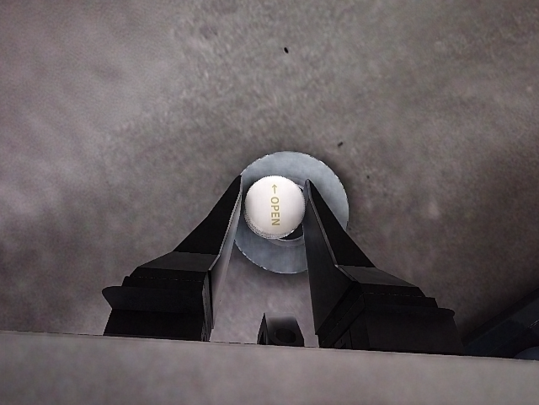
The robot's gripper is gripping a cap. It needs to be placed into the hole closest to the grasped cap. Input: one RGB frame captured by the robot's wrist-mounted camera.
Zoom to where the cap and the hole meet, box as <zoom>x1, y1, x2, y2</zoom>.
<zoom>170, 100, 350, 280</zoom>
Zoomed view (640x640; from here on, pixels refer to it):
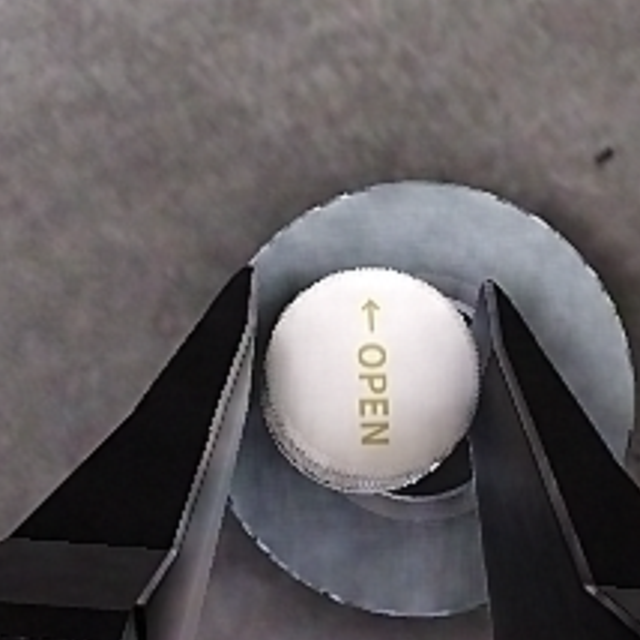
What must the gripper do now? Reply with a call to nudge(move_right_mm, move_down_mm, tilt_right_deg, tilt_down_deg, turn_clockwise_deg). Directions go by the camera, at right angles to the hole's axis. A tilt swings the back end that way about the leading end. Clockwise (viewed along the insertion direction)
nudge(8.8, 0.4, -5, 10, 0)
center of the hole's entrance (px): [419, 396]
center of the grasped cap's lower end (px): [363, 392]
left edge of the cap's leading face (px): [262, 390]
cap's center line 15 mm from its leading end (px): [375, 371]
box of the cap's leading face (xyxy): [262, 295, 462, 494]
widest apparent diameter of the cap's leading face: 202 px
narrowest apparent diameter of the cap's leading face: 196 px
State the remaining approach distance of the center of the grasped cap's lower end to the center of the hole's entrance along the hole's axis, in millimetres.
Unclear from nearly end-on: about 0 to 18 mm. A look from the side would settle it.
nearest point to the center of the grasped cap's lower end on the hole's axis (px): [421, 395]
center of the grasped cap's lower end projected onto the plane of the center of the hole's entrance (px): [362, 393]
